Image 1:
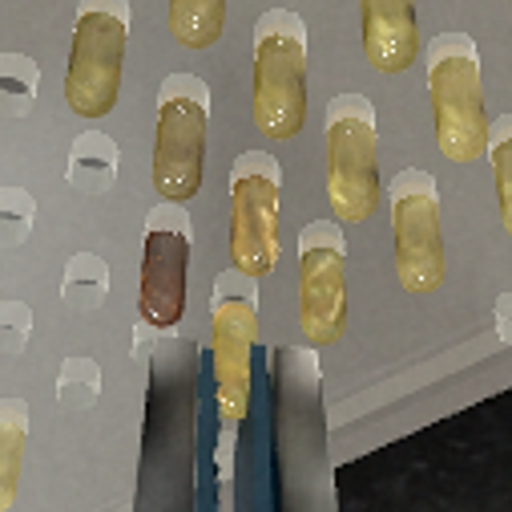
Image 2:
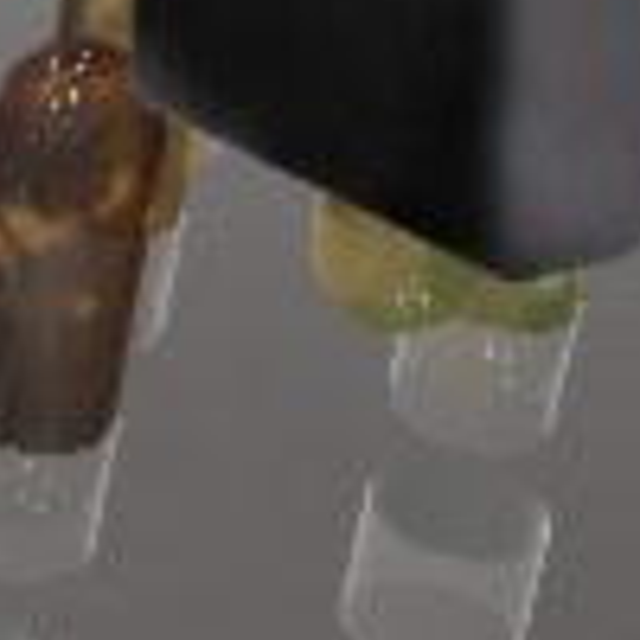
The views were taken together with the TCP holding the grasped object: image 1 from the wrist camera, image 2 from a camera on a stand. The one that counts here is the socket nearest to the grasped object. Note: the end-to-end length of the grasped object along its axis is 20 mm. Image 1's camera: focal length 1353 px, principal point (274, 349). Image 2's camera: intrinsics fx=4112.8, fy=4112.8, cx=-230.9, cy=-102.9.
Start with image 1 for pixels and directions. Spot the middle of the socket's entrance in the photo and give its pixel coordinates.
(234, 310)

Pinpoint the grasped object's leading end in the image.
(235, 308)

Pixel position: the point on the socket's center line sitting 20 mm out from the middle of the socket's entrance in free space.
(231, 416)

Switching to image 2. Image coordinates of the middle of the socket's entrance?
(459, 506)

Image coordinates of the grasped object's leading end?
(383, 320)

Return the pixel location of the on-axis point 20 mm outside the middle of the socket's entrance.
(579, 4)

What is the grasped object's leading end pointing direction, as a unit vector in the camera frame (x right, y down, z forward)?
[-0.12, 0.89, 0.45]

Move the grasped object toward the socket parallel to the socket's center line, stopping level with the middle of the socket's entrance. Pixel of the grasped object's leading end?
(359, 431)

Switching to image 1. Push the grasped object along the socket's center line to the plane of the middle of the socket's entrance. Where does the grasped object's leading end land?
(235, 285)

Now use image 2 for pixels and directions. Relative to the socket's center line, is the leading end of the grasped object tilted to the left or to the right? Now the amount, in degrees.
0.2 degrees right

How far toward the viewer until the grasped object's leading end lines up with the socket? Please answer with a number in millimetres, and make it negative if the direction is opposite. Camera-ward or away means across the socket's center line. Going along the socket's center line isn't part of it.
3.2

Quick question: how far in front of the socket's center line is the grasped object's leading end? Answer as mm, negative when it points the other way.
-3.2
